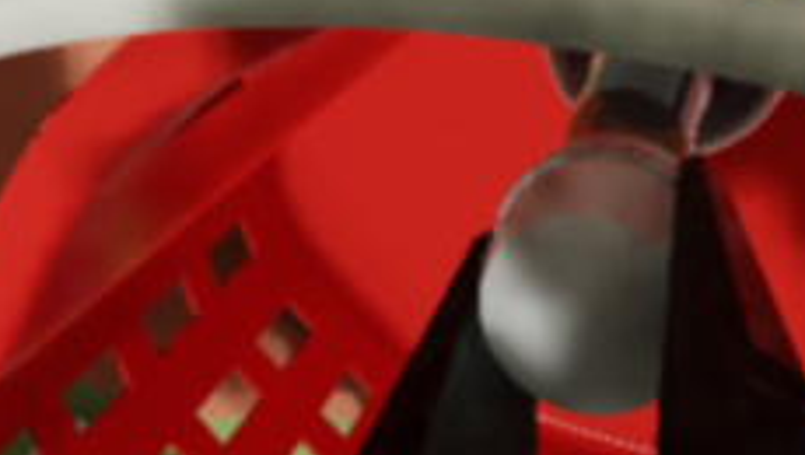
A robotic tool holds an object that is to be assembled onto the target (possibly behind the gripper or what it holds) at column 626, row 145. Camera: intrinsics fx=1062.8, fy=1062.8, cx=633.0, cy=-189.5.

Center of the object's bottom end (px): (616, 226)
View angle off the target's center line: 34°
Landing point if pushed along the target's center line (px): (636, 166)
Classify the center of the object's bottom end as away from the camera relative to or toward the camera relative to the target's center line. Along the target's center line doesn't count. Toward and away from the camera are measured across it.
Away
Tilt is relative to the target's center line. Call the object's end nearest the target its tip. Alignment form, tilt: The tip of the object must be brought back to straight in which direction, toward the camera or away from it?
The tip must be brought back 5° toward the camera.
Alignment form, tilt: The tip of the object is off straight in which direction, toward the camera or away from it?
The tip is off straight by 5° away from the camera.
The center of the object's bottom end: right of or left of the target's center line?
Right
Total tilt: 5°
